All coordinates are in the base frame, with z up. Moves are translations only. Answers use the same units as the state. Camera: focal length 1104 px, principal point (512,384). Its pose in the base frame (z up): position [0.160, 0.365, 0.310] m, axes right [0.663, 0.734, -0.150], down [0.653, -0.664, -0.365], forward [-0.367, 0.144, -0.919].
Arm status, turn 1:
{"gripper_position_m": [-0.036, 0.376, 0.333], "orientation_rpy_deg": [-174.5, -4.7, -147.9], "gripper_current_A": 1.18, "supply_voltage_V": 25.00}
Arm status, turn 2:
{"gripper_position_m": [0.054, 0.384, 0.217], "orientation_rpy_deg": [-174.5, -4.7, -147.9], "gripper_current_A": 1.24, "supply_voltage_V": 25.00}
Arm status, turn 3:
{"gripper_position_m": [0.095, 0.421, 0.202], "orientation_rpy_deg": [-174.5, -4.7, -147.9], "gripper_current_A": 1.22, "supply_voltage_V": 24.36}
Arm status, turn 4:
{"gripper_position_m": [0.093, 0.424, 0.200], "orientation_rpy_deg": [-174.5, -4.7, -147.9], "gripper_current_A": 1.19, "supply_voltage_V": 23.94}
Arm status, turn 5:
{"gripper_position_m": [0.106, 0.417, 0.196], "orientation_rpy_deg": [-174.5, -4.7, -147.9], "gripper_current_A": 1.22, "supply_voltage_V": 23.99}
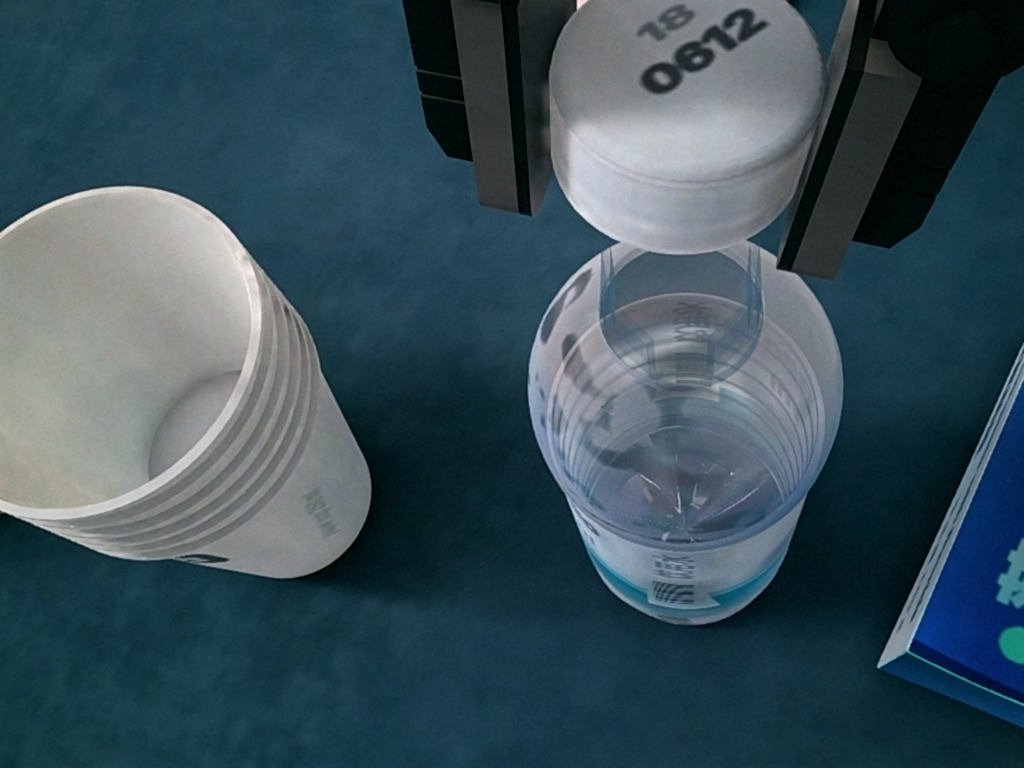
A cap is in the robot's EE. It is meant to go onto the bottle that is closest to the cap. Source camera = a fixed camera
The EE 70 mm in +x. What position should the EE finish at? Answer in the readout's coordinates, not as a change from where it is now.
[0.176, 0.417, 0.196]

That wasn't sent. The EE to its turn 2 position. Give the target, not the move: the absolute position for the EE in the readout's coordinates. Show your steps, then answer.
Now at [0.106, 0.417, 0.196]
Move by [-0.052, -0.033, 0.021]
x: 0.106 - 0.052 = 0.054
y: 0.417 - 0.033 = 0.384
z: 0.196 + 0.021 = 0.217
So: [0.054, 0.384, 0.217]
